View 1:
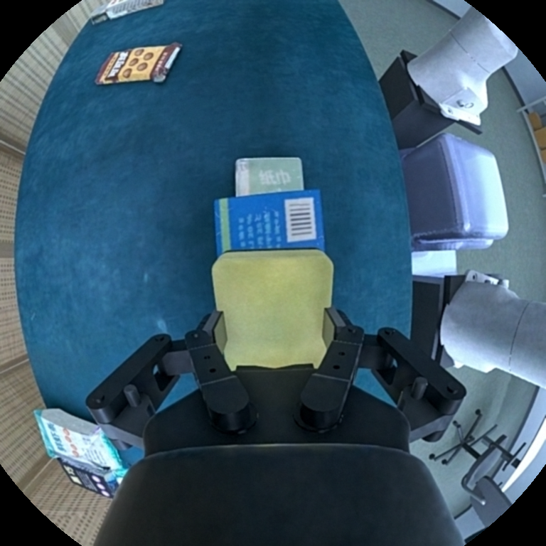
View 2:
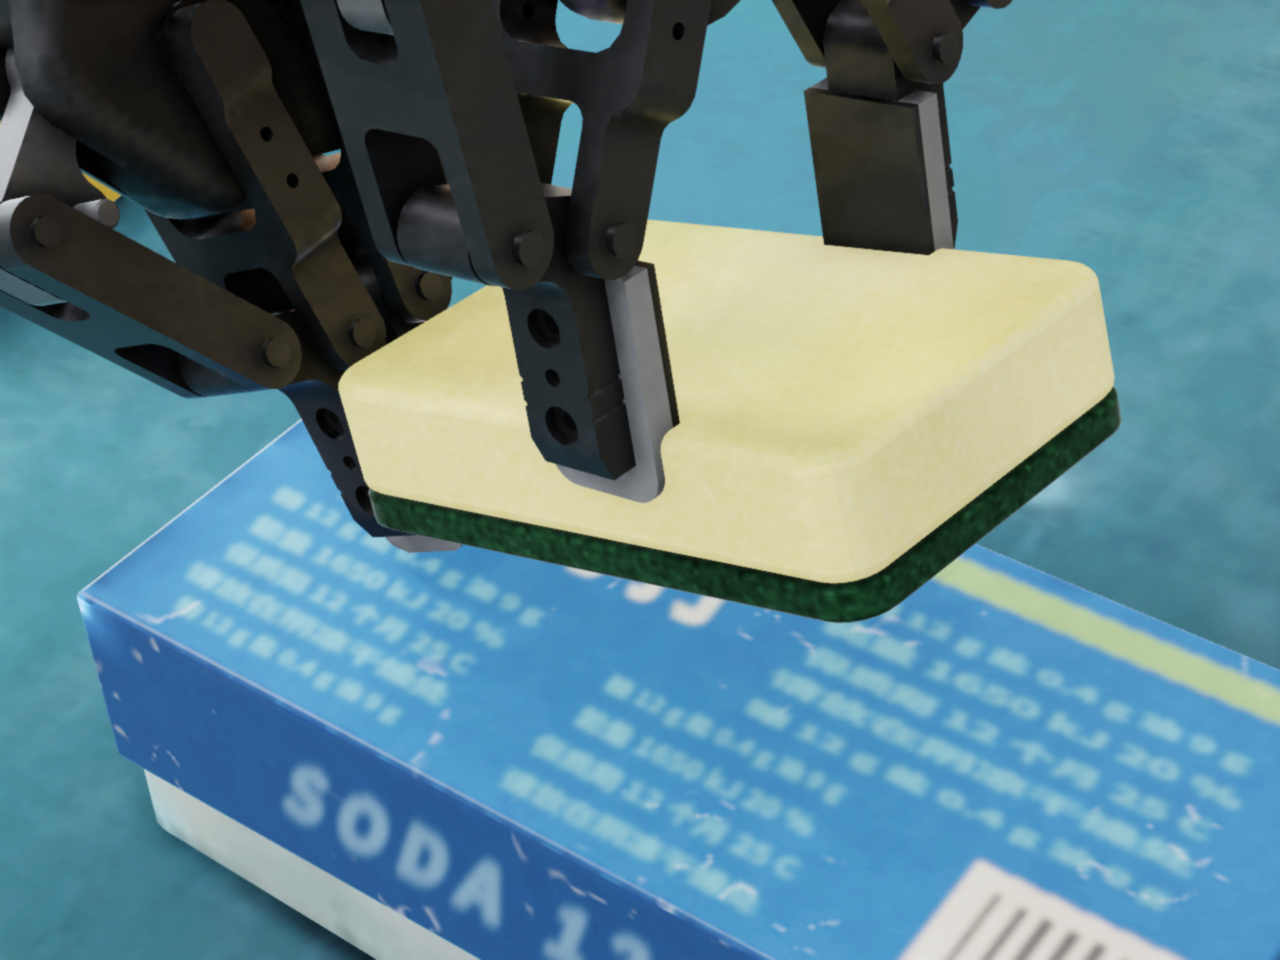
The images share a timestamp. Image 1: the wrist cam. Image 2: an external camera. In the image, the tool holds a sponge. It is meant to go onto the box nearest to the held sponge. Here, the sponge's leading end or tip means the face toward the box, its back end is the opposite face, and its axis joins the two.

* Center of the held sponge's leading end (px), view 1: (274, 318)
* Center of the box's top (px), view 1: (277, 308)
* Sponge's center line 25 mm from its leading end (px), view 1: (274, 337)
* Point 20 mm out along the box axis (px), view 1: (279, 313)
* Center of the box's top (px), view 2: (724, 663)
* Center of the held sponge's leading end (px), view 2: (737, 471)
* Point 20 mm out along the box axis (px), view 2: (718, 576)
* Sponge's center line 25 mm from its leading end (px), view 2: (706, 333)
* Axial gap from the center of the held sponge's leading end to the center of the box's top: 38 mm
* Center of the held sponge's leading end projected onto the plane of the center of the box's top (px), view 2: (748, 643)
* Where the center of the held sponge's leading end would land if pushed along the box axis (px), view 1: (270, 308)
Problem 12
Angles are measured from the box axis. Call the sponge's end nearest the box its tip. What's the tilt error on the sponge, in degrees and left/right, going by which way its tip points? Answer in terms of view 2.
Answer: 8° right
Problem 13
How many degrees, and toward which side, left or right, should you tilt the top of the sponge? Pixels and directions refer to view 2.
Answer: 8 degrees, right
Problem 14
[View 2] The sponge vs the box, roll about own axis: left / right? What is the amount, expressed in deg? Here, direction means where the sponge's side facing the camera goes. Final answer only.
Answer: Left, 2°
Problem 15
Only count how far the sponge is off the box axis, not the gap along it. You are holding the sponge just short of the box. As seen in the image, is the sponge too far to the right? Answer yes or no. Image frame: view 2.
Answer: Yes
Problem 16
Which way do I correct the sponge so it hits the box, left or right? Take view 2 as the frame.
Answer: left
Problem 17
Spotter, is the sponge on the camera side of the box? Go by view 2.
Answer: No
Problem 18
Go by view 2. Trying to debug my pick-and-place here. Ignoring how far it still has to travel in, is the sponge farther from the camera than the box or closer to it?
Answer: Farther
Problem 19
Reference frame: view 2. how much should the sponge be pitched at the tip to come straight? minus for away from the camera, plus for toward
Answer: -14°
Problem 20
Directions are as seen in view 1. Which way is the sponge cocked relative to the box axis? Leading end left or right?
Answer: Right
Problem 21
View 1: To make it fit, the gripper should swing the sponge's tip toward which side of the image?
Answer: Left
